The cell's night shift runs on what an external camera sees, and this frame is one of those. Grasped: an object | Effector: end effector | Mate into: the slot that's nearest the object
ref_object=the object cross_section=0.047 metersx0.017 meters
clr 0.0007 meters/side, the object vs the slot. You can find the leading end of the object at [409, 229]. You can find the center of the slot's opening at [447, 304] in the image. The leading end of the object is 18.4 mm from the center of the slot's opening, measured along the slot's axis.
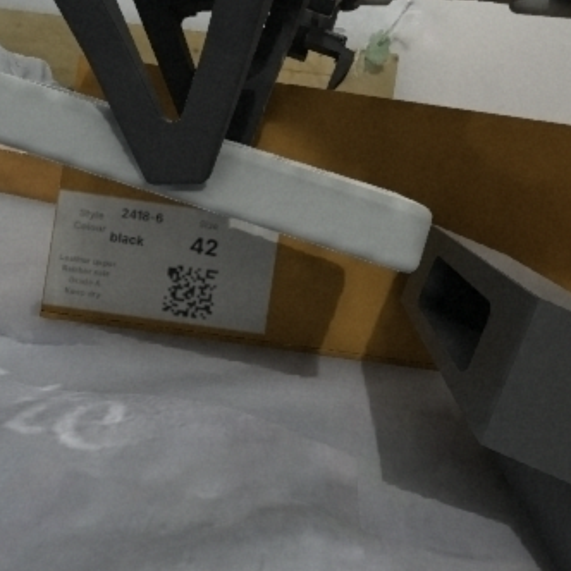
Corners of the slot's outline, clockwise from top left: [436, 253], [493, 305], [464, 377], [416, 303]
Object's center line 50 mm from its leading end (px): [245, 177]
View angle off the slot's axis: 68.0°

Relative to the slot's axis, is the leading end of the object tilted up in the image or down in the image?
Up

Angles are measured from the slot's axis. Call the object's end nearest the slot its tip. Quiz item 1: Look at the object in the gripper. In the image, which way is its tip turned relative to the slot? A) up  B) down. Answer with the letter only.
A

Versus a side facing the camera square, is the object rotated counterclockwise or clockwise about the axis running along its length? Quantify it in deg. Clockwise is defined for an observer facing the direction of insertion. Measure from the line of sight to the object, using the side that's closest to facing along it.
Clockwise, 5.5°

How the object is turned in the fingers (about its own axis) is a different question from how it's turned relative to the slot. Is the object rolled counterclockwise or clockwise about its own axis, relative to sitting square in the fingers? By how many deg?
Counterclockwise, 2.1°

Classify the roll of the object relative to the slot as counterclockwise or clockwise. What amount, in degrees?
Counterclockwise, 1.4°

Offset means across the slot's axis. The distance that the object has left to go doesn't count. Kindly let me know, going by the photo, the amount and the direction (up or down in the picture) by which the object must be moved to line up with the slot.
Down, 15.3 mm

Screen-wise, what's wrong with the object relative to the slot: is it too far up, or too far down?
It's too far up on the screen.
